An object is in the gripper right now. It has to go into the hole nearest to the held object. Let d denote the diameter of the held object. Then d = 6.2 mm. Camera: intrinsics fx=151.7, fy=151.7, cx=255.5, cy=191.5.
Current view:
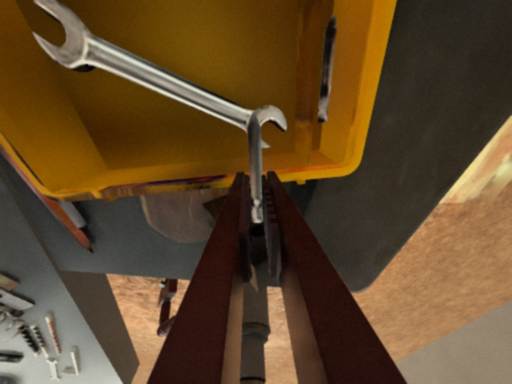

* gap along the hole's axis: 7.2 mm
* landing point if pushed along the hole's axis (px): (258, 231)
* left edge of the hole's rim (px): (248, 231)
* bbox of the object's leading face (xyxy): [251, 218, 263, 223]
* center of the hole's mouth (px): (257, 230)

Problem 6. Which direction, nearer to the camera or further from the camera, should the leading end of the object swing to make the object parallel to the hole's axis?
further

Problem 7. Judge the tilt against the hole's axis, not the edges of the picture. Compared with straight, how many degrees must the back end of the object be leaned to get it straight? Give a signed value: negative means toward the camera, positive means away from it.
-11°

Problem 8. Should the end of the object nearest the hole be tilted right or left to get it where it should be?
right

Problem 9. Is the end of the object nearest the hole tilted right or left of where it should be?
left
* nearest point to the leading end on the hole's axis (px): (256, 220)

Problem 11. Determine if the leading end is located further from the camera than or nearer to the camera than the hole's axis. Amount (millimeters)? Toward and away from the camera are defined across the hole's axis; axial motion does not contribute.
nearer, 0.3 mm
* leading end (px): (257, 220)
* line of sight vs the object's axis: 64°
